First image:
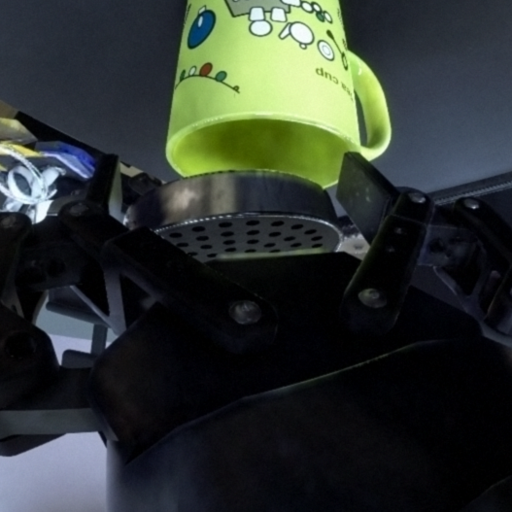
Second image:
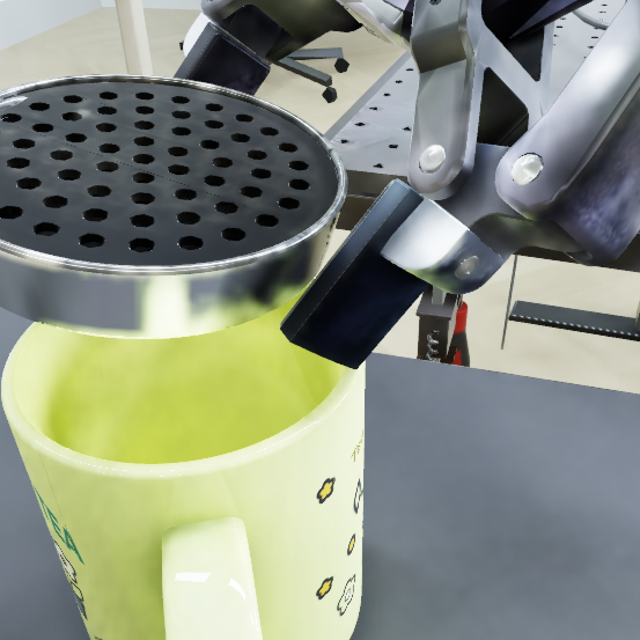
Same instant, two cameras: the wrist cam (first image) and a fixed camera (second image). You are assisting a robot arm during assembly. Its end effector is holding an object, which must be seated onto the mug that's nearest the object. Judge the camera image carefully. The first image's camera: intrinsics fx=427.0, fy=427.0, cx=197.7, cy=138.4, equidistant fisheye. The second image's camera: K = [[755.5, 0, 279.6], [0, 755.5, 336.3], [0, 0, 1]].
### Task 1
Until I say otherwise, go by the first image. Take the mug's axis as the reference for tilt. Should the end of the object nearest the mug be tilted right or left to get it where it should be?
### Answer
right

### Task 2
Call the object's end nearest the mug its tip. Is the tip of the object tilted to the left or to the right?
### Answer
The tip is tilted to the left.

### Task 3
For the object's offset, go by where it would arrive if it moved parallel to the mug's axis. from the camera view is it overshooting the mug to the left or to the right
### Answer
to the left

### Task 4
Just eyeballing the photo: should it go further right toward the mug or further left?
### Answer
It should go further right.

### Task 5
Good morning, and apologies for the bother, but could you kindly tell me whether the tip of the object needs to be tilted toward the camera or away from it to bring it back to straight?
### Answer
Toward

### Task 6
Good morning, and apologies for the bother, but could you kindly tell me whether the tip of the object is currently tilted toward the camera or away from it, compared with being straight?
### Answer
Away

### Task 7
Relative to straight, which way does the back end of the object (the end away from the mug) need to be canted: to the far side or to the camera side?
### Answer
Far side
